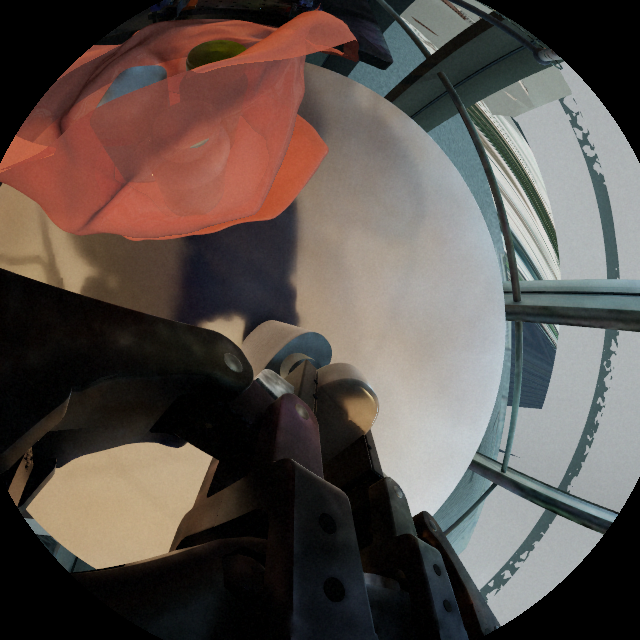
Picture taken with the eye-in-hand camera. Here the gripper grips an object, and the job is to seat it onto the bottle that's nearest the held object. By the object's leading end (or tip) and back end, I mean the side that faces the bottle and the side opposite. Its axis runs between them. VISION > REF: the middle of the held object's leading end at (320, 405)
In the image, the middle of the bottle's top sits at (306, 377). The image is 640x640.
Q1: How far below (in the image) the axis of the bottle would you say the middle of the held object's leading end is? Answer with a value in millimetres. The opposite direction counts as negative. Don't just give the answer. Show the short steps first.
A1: Leading end at (320, 405), bottle at (306, 377)
Gap along the axis ≈ 13.8 mm
Pushed straight on, it lands at (308, 395)
Its miss has a component of 18.1 px toward the bottom of the picture
Scale that way ≈ 1.98 px/mm
Offset = 18.1 / 1.98 = 9.1 mm
Final answer: 9.1
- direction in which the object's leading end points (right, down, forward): [-0.03, -0.09, 1.00]
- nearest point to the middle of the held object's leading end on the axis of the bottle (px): (317, 386)
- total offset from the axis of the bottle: 9.2 mm
